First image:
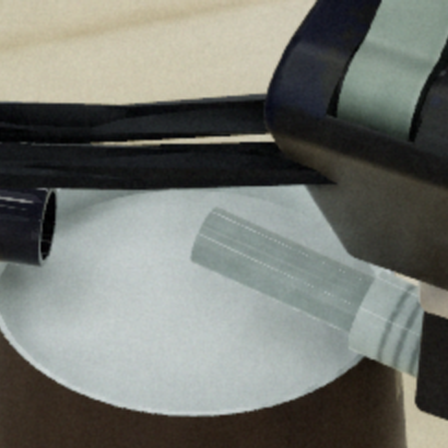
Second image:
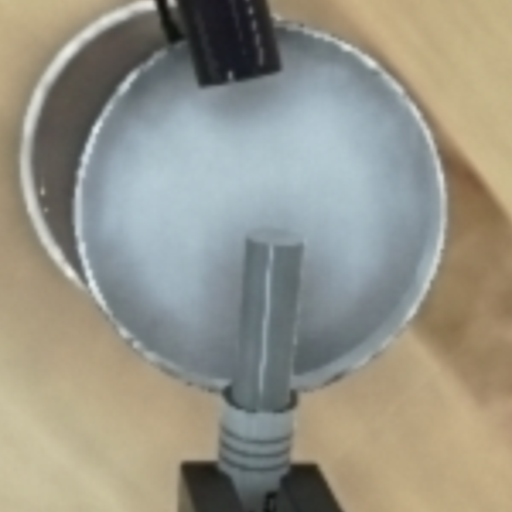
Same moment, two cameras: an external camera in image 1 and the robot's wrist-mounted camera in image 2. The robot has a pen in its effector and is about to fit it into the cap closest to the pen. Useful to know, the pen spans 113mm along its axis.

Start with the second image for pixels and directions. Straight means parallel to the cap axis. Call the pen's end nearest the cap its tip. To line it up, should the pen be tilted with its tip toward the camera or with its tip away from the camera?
Tilt it 5° with its tip away from the camera.

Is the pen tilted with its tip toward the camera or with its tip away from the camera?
It's tilted 5° with its tip toward the camera.

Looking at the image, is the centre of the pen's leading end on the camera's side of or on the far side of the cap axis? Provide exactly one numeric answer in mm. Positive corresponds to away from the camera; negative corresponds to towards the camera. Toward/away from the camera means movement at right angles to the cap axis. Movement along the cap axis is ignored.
-3.3

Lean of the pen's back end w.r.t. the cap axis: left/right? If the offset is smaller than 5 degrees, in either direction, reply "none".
Left

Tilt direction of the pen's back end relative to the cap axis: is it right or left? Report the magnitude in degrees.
Left, 16 degrees
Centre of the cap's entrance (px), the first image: (48, 225)
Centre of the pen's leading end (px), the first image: (204, 234)
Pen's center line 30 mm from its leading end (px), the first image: (389, 318)
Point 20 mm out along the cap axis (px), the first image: (181, 244)
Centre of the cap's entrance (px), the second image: (241, 79)
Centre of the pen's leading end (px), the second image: (275, 236)
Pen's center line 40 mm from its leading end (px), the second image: (253, 470)
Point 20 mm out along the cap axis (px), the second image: (271, 208)
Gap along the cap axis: 23.6 mm
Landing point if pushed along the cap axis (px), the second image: (239, 80)
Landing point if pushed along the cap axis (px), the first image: (47, 212)

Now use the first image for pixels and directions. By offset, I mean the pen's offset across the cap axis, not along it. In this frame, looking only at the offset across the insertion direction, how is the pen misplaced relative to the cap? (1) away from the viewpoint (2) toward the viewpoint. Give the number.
2

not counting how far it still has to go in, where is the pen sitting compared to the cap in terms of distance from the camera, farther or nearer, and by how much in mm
nearer, 2.7 mm

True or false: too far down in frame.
False

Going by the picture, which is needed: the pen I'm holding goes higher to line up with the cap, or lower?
lower
